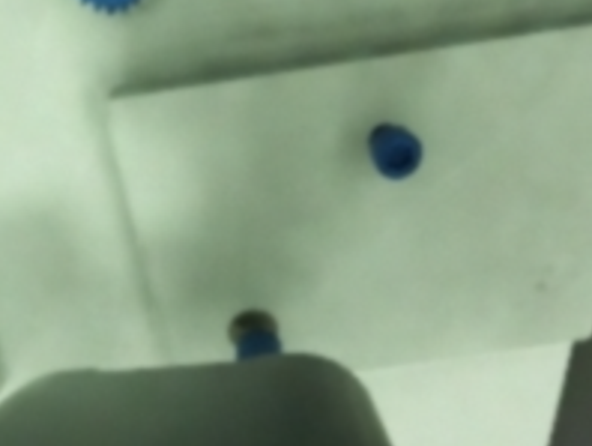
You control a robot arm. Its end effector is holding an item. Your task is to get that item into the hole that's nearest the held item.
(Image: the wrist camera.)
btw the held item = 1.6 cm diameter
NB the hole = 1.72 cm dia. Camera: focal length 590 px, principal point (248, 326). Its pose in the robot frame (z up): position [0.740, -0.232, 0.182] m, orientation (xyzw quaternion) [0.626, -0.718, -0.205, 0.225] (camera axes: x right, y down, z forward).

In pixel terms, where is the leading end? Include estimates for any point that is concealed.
(259, 346)

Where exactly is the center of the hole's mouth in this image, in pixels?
(253, 331)

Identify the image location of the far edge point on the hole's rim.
(255, 351)

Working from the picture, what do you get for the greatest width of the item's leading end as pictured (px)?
47 px

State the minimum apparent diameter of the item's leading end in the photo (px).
35 px

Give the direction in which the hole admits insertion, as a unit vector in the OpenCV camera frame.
[-0.07, -0.58, 0.81]

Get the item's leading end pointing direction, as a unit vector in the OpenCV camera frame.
[0.02, -0.64, 0.77]

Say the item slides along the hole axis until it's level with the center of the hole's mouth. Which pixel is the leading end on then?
(258, 340)

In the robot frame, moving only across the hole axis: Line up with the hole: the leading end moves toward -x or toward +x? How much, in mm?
+x, 4.3 mm

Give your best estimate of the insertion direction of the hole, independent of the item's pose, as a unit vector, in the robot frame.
[0.00, 0.00, -1.00]

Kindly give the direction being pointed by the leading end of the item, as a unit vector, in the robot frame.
[0.07, -0.09, -0.99]

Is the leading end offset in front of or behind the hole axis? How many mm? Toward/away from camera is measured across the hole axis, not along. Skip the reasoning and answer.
Behind, 4.3 mm

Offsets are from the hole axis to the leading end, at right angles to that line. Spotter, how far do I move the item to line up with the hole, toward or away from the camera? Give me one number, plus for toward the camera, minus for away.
+4.3 mm
